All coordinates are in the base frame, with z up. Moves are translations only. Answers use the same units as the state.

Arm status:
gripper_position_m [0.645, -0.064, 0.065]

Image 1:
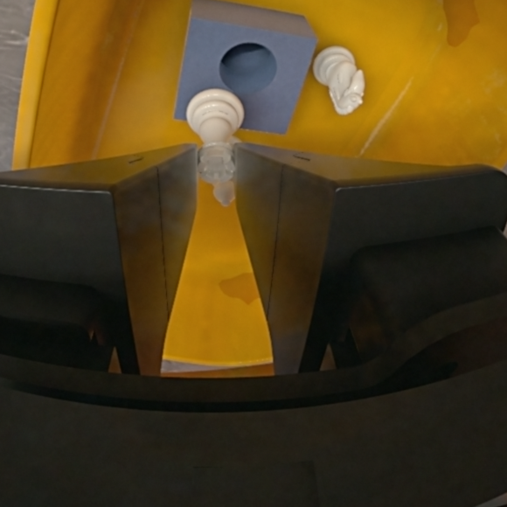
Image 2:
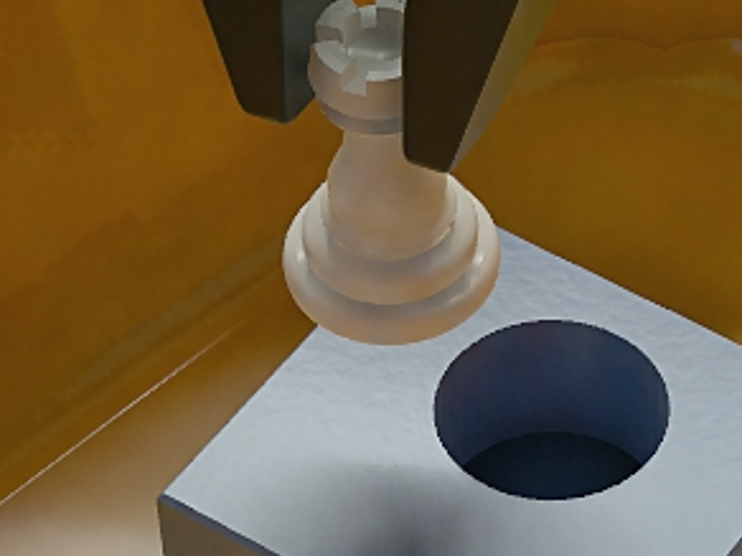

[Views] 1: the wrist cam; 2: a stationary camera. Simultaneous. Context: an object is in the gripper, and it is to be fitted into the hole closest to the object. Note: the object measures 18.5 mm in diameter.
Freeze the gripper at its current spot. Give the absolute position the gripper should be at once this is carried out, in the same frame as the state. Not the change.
[0.645, -0.064, 0.065]
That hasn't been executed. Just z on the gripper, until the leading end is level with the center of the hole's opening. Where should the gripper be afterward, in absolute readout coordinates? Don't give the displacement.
[0.645, -0.064, 0.046]
